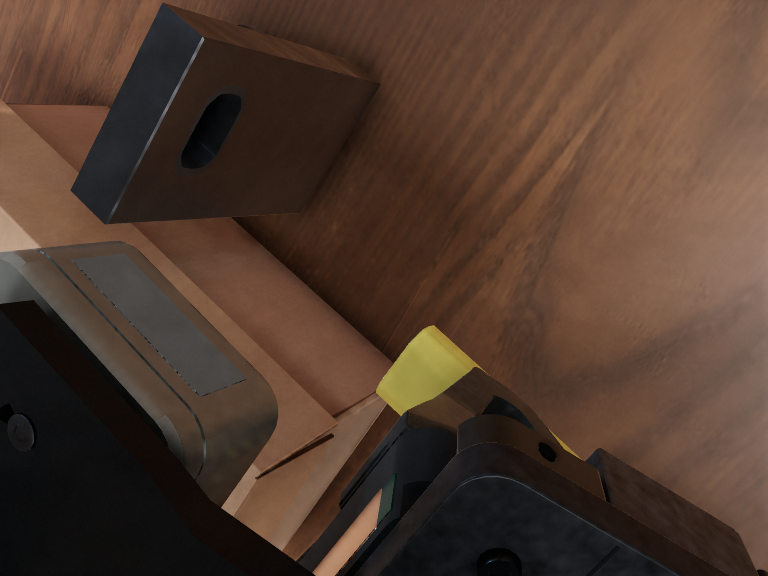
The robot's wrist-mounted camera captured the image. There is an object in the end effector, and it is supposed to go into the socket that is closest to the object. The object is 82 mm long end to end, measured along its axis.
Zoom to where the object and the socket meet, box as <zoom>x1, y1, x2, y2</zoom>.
<zoom>50, 30, 470, 450</zoom>
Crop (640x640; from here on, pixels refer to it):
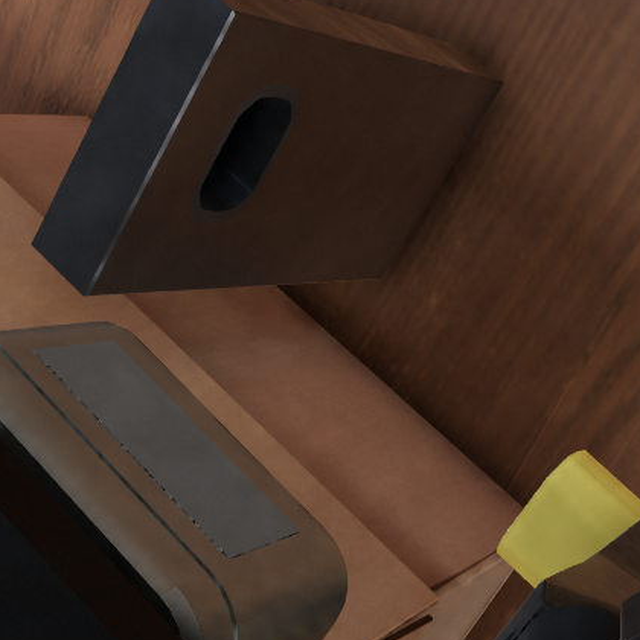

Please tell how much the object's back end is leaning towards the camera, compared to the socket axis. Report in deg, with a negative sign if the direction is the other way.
0.7

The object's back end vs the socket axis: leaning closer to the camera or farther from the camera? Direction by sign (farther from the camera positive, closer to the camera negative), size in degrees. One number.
-0.7

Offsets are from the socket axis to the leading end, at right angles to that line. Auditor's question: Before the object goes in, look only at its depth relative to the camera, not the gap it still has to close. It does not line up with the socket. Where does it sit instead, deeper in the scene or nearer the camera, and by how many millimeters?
Deeper in the scene, 5 mm

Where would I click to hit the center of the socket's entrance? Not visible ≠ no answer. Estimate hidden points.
(245,155)

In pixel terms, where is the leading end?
(539,500)

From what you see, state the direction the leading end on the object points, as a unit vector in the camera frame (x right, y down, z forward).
[-0.72, -0.64, 0.28]

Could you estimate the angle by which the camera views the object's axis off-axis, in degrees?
78.4

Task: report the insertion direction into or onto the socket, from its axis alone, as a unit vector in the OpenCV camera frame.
[-0.72, -0.64, 0.27]

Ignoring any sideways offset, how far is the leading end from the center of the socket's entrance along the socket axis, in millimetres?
88 mm

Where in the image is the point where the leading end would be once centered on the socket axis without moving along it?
(578,450)

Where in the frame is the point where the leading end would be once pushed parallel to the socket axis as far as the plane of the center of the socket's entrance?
(217,206)

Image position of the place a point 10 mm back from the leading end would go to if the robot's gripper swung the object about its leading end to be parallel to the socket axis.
(581,538)

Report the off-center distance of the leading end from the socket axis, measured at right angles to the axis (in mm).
12
